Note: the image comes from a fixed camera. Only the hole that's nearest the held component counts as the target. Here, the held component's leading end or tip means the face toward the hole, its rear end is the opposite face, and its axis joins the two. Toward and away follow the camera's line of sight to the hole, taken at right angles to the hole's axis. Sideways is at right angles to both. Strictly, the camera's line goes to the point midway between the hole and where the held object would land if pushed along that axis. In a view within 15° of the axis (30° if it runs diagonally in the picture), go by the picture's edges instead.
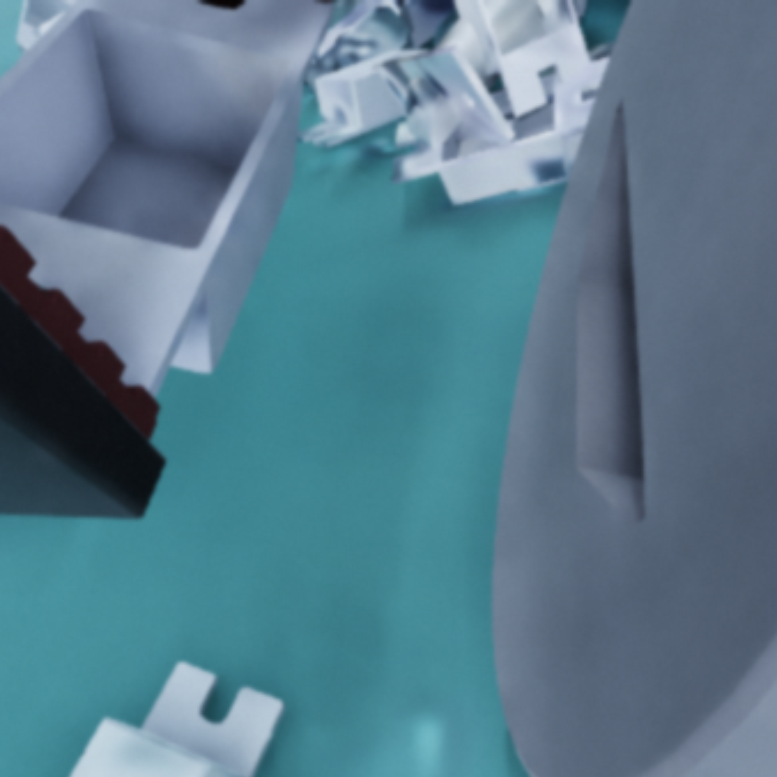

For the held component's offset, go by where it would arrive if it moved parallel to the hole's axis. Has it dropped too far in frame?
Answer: No
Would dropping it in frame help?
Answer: Yes
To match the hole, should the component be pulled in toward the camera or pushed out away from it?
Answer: Pushed out
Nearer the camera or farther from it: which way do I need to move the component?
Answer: Farther from it.
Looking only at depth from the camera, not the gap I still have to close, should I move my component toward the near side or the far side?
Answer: Toward the far side.
